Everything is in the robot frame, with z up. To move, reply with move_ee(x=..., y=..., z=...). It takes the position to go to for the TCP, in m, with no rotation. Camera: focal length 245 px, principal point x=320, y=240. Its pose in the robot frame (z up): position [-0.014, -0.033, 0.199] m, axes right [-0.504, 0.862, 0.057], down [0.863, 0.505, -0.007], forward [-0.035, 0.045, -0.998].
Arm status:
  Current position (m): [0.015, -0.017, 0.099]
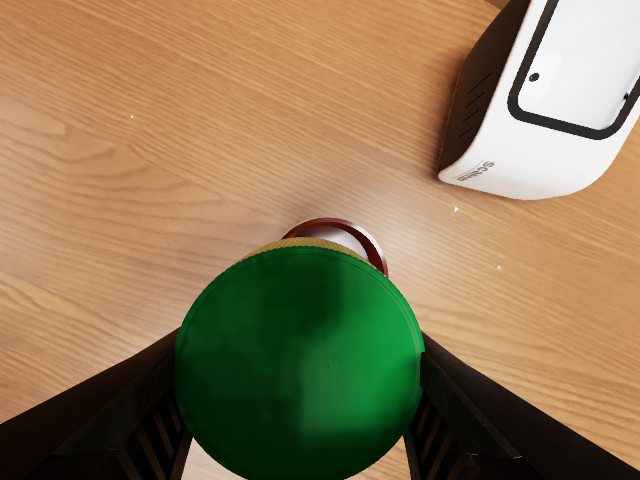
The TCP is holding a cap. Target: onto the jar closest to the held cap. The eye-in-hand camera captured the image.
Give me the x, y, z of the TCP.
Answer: [0.015, -0.017, 0.099]

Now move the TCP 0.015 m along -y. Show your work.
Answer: Now at [0.015, -0.017, 0.099]
Move by [0.000, -0.015, 0.000]
x: 0.015 + 0.000 = 0.015
y: -0.017 - 0.015 = -0.032
z: 0.099 + 0.000 = 0.099
So: move_ee(x=0.015, y=-0.032, z=0.099)

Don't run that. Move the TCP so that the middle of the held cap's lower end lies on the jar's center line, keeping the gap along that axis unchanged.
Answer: move_ee(x=-0.003, y=-0.015, z=0.099)
